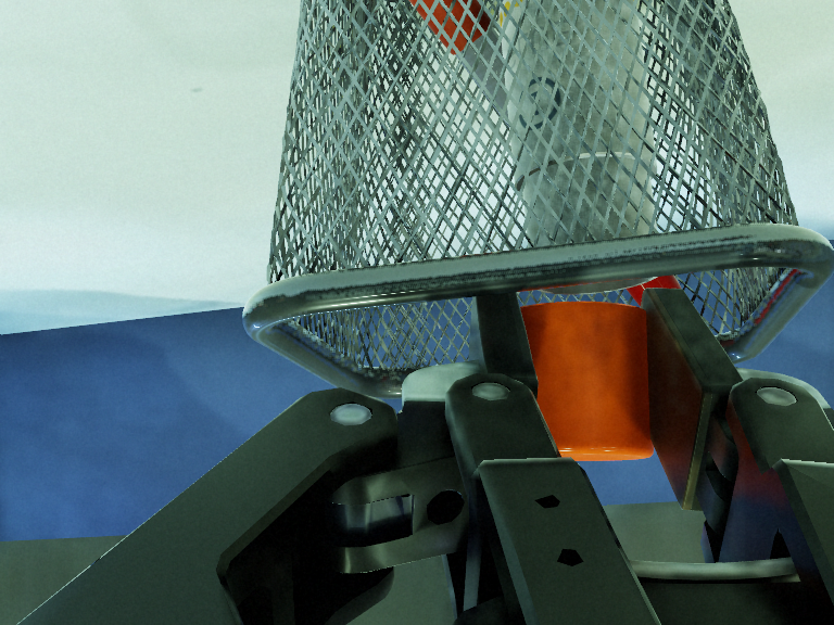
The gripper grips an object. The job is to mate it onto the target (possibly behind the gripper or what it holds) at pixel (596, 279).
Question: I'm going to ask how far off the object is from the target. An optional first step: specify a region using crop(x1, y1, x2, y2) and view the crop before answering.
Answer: crop(380, 120, 740, 480)
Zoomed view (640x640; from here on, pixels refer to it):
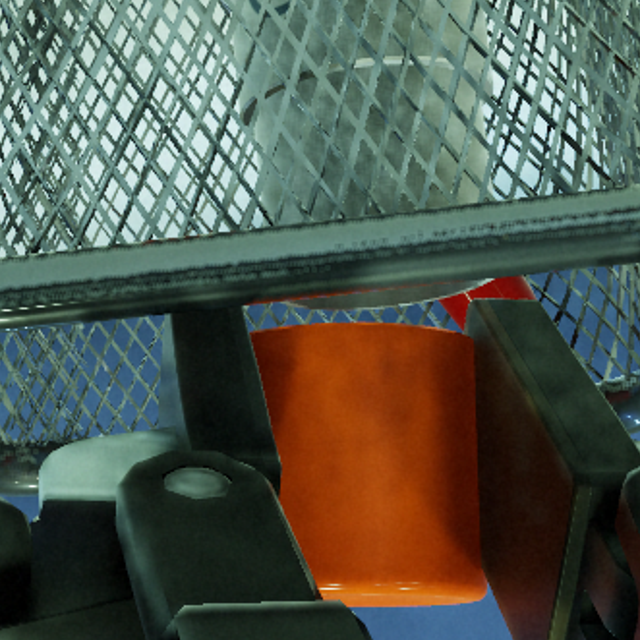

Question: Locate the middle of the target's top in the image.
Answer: (384, 282)

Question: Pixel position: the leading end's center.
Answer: (342, 349)

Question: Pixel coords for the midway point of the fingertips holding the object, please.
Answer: (341, 389)

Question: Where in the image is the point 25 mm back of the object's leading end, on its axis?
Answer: (348, 598)

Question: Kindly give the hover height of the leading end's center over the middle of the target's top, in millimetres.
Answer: 7.1 mm

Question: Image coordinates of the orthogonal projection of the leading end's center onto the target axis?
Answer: (392, 349)

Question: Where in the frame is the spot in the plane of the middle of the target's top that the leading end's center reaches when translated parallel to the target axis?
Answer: (335, 282)

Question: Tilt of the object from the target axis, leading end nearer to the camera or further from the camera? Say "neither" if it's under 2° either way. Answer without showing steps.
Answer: neither

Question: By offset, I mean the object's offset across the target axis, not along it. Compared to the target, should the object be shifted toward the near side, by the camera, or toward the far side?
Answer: Toward the far side, 2.3 mm.

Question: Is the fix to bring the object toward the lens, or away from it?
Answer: Away from the lens, 2.3 mm.

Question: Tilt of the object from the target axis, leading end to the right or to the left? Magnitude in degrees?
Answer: Right, 5°

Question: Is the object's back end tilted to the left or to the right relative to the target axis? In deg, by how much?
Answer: Left, 5°

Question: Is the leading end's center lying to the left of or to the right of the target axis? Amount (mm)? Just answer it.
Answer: Left, 5.0 mm

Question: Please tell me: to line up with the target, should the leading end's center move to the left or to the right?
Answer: Right
